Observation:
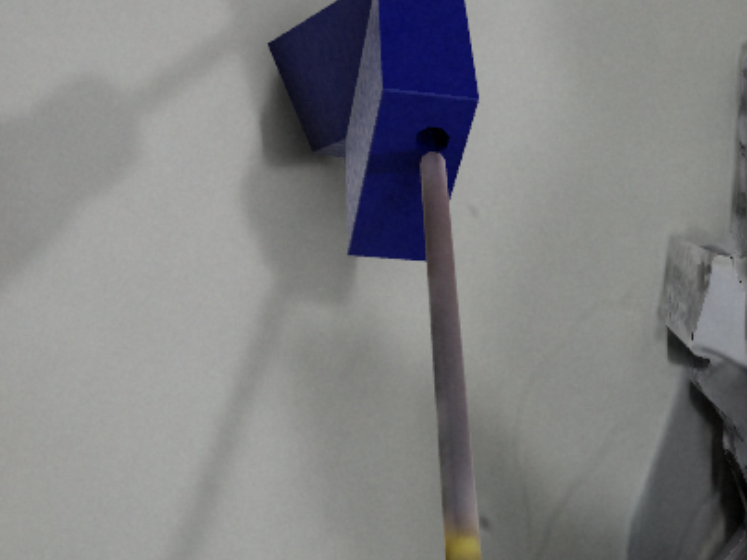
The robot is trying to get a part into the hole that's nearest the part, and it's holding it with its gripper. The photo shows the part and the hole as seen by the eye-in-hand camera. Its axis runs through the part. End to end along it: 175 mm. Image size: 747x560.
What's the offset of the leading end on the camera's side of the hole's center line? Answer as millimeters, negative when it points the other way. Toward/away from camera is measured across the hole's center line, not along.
-3
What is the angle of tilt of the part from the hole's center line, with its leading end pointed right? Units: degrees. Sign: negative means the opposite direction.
1
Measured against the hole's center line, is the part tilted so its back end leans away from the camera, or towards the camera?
Towards
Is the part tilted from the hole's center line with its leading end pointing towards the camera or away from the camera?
Away
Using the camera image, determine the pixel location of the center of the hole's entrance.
[432, 140]
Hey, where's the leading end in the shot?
[432, 161]
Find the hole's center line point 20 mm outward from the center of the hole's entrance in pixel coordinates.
[439, 218]
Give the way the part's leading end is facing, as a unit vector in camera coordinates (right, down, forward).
[-0.05, -0.59, 0.80]
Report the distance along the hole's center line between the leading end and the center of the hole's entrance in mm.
2 mm
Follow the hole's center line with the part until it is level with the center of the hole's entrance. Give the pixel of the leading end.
[431, 153]
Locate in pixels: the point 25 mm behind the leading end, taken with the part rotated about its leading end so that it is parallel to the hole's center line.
[442, 263]
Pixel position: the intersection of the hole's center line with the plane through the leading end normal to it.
[432, 149]
